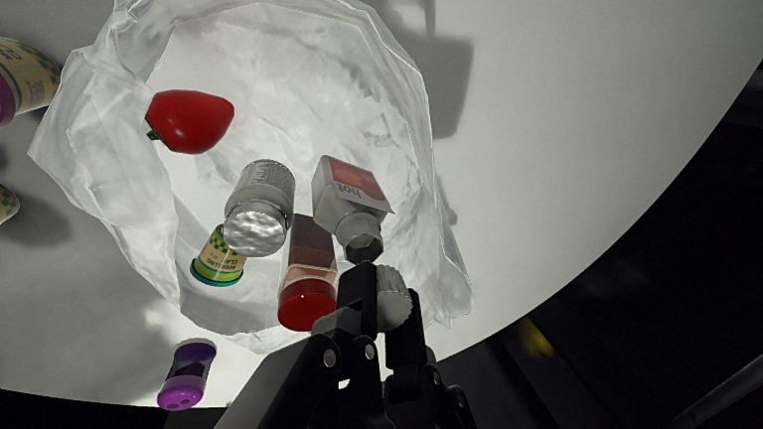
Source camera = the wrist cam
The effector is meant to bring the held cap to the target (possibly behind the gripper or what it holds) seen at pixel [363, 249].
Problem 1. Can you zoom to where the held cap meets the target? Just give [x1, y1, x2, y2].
[310, 200, 440, 330]
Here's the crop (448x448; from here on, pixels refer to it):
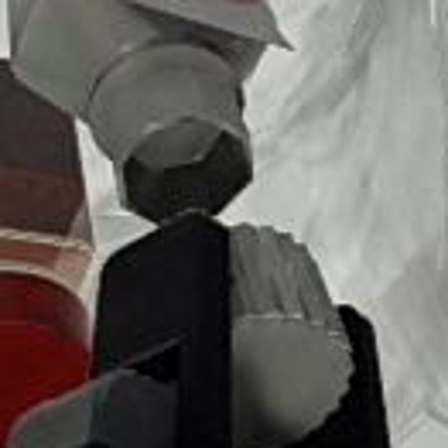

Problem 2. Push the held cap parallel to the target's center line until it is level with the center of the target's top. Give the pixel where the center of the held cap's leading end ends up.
x=190, y=192

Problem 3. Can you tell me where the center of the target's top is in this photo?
x=185, y=172

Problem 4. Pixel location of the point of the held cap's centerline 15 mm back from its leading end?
x=244, y=373

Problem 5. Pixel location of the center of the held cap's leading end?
x=222, y=299

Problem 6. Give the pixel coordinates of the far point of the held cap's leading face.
x=241, y=362

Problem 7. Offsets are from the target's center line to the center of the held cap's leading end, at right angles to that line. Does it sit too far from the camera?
Yes.

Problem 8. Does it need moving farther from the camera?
No.

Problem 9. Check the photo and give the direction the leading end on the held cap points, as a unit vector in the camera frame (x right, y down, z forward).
[-0.24, -0.50, 0.83]

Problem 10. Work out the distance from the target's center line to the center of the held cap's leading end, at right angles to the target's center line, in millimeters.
5.3 mm
